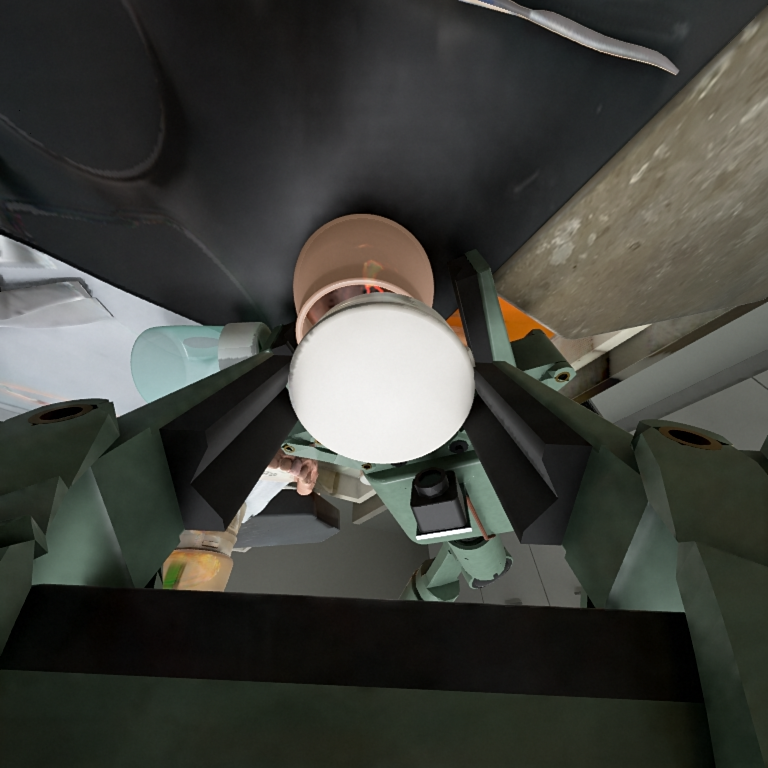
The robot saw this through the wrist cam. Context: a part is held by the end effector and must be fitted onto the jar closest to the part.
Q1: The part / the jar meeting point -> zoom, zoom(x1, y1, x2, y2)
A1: zoom(260, 210, 540, 490)
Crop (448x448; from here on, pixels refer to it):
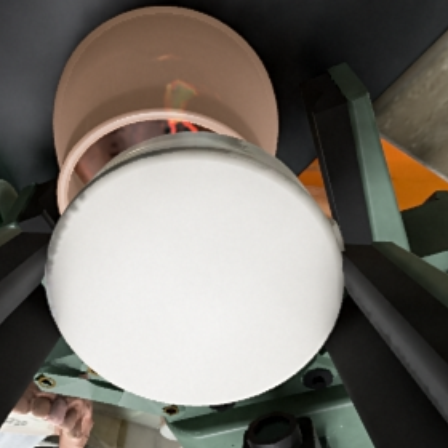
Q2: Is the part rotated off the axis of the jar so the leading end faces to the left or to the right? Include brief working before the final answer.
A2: Leading end at [195, 257]
10 mm back along its center line: [194, 279]
If it were straight, that would be at [197, 290]
The difference has a component of 2.8 px to the left
At about 4.75 px/mm, that's 2.8 / 4.75 = 0.6 mm
Its tail end leans asin(0.6 / 10) = 3° that way, so its leading end points to the right
So: right
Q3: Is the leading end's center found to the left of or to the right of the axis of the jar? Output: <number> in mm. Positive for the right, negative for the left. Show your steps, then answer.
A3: Leading end at [195, 257], jar at [165, 210]
Gap along the axis ≈ 10.6 mm
Pushed straight on, it lands at [194, 227]
Its miss has a component of 28.5 px to the right
Scale that way ≈ 4.2 px/mm
Offset = 28.5 / 4.2 = 6.8 mm
So: 6.8
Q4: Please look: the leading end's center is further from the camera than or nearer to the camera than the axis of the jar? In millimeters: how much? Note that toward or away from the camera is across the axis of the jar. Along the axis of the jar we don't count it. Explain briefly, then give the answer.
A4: Leading end at [195, 257], jar at [165, 210]
Gap along the axis ≈ 10.6 mm
Pushed straight on, it lands at [194, 227]
Its miss has a component of 17.5 px further from the camera
Scale that way ≈ 3.3 px/mm
Offset = 17.5 / 3.3 = 5.3 mm
So: further, 5.3 mm
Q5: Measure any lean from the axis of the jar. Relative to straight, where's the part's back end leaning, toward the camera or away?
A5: It's leaning toward the camera.
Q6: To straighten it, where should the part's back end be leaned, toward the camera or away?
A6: It should be leaned away from the camera.
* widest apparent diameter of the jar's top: 214 px
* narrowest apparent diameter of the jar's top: 172 px
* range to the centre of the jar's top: 11.0 cm
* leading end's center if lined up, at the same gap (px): [165, 240]
